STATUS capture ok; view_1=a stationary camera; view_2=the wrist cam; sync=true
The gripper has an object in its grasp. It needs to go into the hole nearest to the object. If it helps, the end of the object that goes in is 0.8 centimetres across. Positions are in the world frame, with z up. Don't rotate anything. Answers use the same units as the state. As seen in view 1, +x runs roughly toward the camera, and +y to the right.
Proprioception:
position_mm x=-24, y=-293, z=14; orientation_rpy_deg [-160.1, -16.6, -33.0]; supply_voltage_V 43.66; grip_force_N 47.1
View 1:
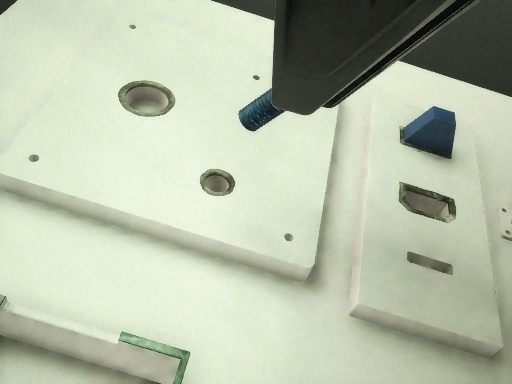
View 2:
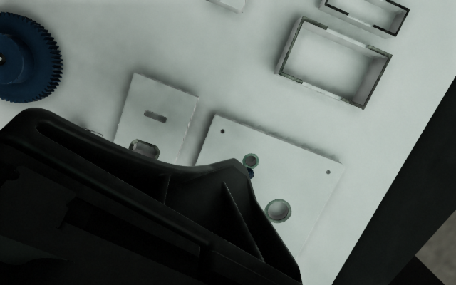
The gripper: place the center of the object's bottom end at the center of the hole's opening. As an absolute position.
x=-25, y=-298, z=-18
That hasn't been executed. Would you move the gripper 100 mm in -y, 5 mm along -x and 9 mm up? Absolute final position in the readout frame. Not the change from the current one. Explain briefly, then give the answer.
Now at x=-24, y=-293, z=14
Move by x=-5, y=-100, z=9
x: -24 - 5 = -29
y: -293 - 100 = -393
z: 14 + 9 = 23
Final answer: x=-29, y=-393, z=23
